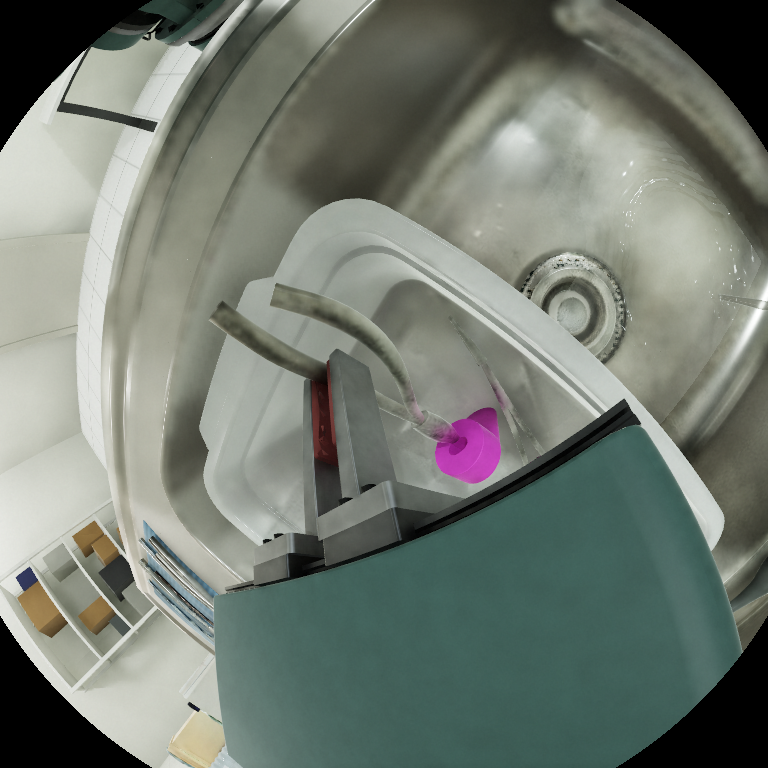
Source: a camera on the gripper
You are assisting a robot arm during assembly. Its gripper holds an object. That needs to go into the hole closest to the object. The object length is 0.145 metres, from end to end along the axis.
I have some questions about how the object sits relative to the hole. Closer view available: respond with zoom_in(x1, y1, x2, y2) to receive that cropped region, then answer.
zoom_in(390, 390, 490, 490)
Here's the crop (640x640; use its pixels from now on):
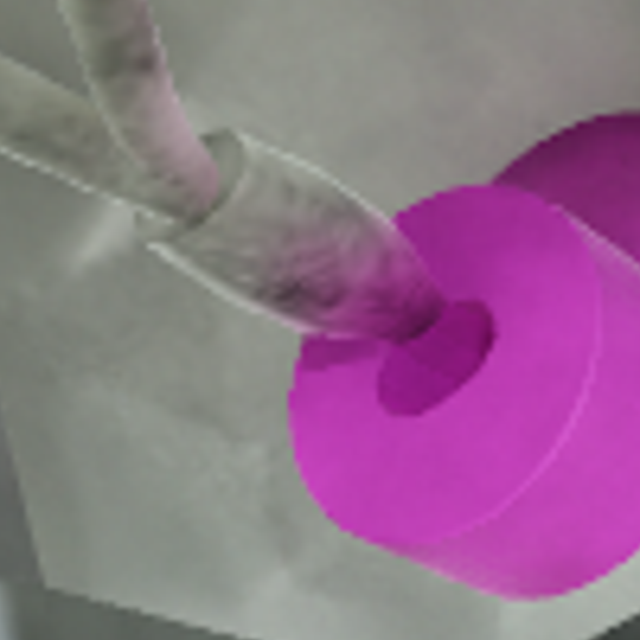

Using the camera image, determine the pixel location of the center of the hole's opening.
(435,358)

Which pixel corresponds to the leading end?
(415,315)

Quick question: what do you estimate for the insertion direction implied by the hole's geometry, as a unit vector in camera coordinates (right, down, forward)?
[0.74, 0.46, 0.49]

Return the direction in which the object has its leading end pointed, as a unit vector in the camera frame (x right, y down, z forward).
[0.69, 0.42, 0.58]

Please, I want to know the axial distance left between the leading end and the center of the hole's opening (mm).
1 mm

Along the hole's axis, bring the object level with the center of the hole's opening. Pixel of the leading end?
(422,319)

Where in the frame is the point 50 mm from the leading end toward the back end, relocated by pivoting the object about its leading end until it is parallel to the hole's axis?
(29,86)

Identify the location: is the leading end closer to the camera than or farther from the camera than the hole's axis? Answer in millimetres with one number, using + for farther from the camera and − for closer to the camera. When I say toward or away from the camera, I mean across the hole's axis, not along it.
4

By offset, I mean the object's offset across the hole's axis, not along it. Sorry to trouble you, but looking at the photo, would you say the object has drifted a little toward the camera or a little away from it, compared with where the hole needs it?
away

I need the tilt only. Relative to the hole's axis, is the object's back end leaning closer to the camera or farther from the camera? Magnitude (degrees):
Closer, 6°

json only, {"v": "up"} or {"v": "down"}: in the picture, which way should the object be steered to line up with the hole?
{"v": "down"}

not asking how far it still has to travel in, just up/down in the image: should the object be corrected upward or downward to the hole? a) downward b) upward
a

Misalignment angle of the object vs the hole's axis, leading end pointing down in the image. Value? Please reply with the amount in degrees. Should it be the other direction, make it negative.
-1
